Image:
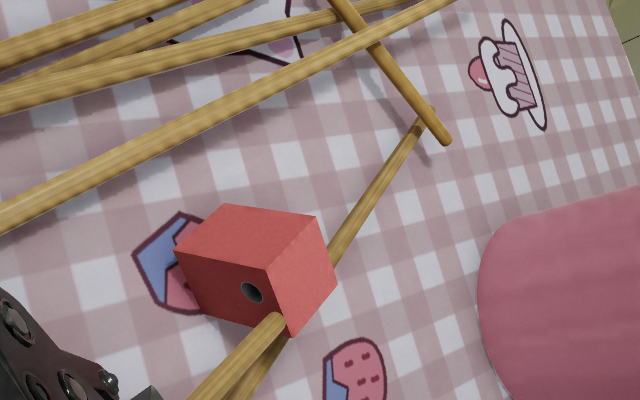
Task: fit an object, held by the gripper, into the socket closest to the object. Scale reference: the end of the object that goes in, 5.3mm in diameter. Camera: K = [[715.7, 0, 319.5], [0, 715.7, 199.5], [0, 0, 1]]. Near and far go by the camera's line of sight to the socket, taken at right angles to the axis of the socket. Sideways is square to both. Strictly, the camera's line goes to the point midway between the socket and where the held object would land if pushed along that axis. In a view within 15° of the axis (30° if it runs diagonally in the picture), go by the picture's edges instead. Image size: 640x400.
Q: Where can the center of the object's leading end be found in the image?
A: (278, 318)
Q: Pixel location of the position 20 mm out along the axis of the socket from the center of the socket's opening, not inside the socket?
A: (201, 346)
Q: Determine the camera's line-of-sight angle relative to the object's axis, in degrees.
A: 48.5°
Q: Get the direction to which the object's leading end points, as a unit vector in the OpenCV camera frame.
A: [0.48, -0.43, 0.77]
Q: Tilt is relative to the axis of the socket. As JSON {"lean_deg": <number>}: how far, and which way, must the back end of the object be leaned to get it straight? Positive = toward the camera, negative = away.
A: {"lean_deg": -11.3}
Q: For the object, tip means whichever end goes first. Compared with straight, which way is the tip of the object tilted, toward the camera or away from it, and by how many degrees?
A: Away from the camera, 11.3°
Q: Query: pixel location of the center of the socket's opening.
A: (252, 292)
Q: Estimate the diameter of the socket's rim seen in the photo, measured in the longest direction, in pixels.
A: 25 px
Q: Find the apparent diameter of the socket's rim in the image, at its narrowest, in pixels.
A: 13 px
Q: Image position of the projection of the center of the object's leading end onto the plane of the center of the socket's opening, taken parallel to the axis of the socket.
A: (284, 312)
